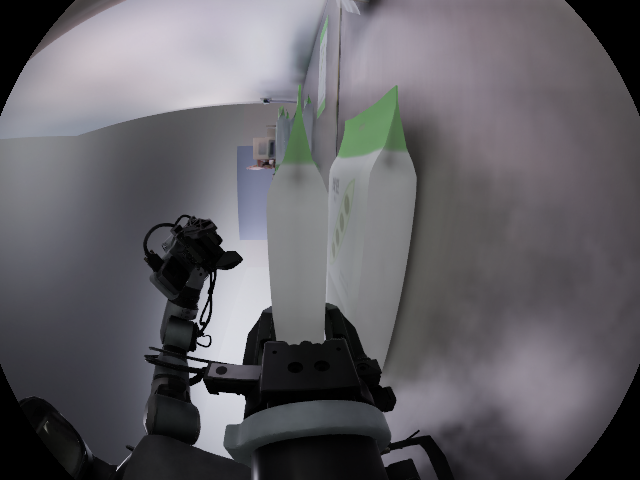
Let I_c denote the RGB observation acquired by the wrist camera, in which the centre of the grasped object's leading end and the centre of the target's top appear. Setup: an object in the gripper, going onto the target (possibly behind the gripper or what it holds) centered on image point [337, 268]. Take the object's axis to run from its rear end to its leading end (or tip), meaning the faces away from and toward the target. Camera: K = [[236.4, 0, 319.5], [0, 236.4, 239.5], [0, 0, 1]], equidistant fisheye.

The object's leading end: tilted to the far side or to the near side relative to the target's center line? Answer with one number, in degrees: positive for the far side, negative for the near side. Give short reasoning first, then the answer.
If it were straight, the object would be seen about 84° from end-on
It's seen about 85° from end-on
Its rear end leans 85 - 84 = 1° to the far side, so its leading end points to the near side
=> -1
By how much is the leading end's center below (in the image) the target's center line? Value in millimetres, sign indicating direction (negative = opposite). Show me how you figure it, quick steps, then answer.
Leading end at (314, 290), target at (337, 268)
Gap along the axis ≈ 22.7 mm
Pushed straight on, it lands at (339, 289)
Its miss has a component of 21.1 px toward the bottom of the picture
Scale that way ≈ 1.07 px/mm
Offset = 21.1 / 1.07 = 19.7 mm
=> 19.7
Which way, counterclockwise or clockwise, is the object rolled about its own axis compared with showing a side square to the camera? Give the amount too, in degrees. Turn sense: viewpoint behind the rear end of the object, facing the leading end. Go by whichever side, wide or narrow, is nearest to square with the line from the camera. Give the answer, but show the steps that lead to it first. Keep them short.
Across its leading end, its midline runs from (313, 362) to (316, 184)
Square to the camera, that would run from (318, 387) to (311, 193)
So it's rolled about 29° clockwise
=> 29° clockwise
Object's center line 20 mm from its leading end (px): (292, 291)
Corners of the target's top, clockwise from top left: (328, 169), (368, 171), (344, 387), (323, 309)
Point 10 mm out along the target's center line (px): (326, 269)
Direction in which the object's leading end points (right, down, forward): [0.99, -0.01, 0.12]
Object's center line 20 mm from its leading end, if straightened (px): (292, 291)
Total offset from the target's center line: 20.6 mm
